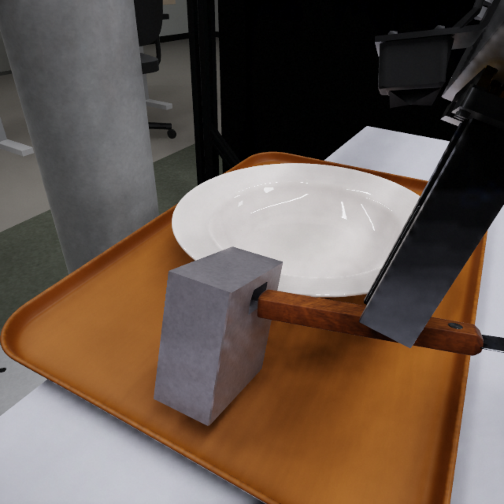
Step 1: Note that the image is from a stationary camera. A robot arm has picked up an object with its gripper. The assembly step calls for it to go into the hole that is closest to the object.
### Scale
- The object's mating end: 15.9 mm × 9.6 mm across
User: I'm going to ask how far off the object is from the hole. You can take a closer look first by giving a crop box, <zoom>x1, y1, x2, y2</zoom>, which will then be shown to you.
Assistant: <zoom>220, 240, 370, 390</zoom>
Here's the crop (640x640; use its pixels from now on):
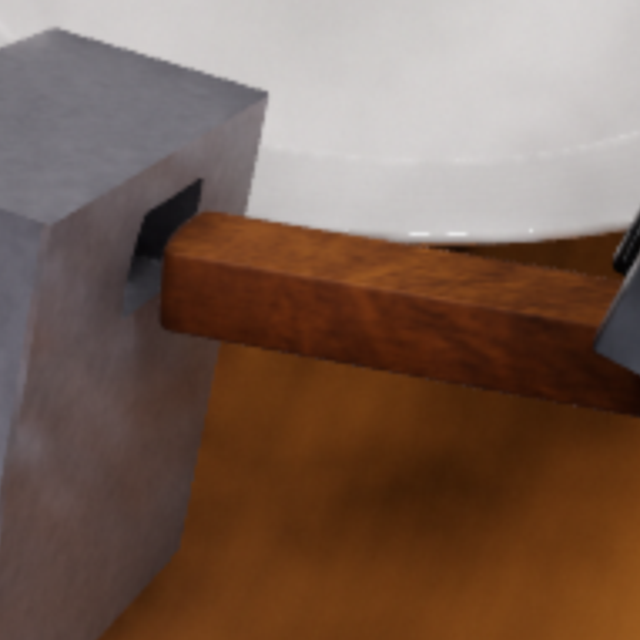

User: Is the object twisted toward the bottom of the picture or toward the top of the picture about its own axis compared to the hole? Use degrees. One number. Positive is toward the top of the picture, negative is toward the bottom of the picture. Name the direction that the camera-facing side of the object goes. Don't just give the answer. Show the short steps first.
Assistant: Across its leading end, its midline runs from [168, 304] to [173, 228]
Matched to the hole, that would run from [168, 305] to [173, 228]
So it's rolled about 2° toward the bottom of the picture
Answer: -2

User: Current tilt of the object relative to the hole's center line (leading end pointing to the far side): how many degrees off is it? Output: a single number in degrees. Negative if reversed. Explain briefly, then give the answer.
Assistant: If it were straight, the object would be seen about 71° from end-on
It's seen about 75° from end-on
Its back end leans 75 - 71 = 4° to the far side, so its leading end points to the near side
Answer: -4

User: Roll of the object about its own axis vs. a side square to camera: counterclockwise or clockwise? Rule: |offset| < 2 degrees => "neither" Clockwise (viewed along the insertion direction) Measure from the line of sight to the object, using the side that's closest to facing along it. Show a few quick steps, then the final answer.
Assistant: Across its leading end, its midline runs from [168, 304] to [173, 228]
Square to the camera, that would run from [164, 307] to [178, 226]
So it's rolled about 24° counterclockwise
Answer: counterclockwise

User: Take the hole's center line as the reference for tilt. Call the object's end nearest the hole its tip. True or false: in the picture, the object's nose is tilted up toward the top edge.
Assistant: False

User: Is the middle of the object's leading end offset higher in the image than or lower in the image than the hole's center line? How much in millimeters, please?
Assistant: 1.9 mm lower

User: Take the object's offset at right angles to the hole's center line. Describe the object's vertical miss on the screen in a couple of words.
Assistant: Too far down

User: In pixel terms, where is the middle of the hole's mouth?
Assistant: [163, 246]

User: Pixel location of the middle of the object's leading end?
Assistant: [171, 266]

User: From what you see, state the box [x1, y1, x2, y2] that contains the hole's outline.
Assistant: [122, 178, 201, 317]

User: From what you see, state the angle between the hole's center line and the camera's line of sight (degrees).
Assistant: 71

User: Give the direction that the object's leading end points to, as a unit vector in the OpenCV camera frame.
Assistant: [-0.95, -0.13, 0.29]

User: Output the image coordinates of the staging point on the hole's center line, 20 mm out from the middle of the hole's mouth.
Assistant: [322, 301]

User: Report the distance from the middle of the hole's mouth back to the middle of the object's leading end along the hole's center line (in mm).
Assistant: 1.6

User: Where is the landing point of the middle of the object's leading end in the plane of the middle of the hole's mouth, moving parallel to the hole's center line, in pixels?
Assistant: [158, 262]

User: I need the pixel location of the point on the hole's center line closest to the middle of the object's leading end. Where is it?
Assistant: [175, 250]
